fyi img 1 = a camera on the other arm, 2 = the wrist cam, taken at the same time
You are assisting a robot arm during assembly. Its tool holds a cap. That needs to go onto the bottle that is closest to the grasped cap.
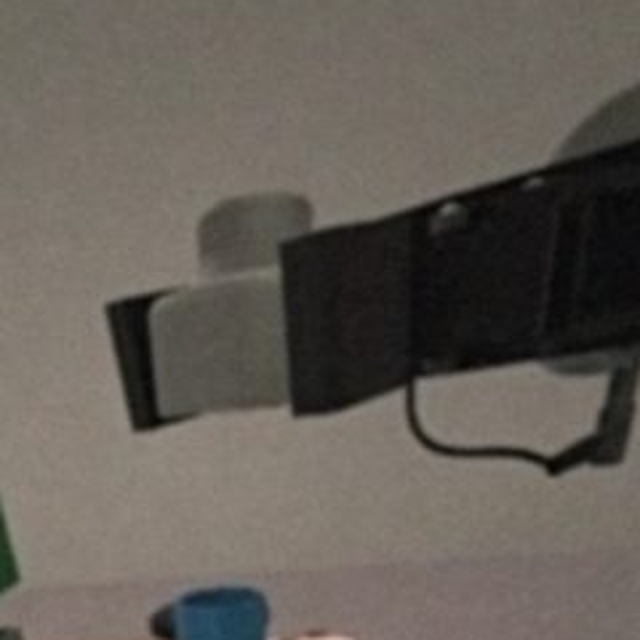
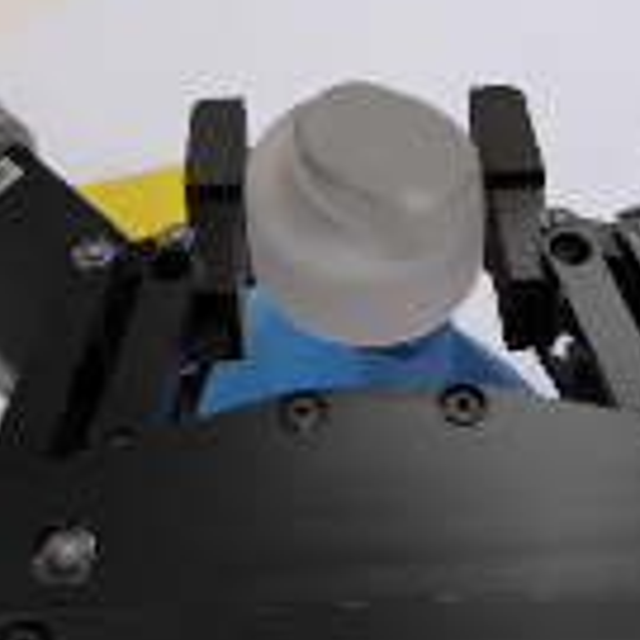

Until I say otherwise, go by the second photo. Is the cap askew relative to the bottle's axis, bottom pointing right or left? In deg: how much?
0.0 deg
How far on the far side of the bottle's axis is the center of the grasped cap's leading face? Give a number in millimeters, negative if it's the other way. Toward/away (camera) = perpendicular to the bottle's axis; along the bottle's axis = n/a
-8
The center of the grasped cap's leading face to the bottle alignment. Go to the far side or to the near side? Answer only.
far side
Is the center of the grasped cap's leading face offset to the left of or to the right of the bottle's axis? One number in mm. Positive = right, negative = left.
-4
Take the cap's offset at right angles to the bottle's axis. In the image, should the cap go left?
No
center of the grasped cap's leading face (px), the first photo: [258, 408]
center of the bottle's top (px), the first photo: [218, 597]
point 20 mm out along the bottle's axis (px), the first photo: [209, 480]
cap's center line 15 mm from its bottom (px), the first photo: [255, 289]
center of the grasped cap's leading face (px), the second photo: [366, 239]
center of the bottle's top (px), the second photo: [397, 315]
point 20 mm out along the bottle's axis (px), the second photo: [396, 235]
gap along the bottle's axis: 30 mm
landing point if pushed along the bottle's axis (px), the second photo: [370, 362]
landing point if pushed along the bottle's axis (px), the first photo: [264, 591]
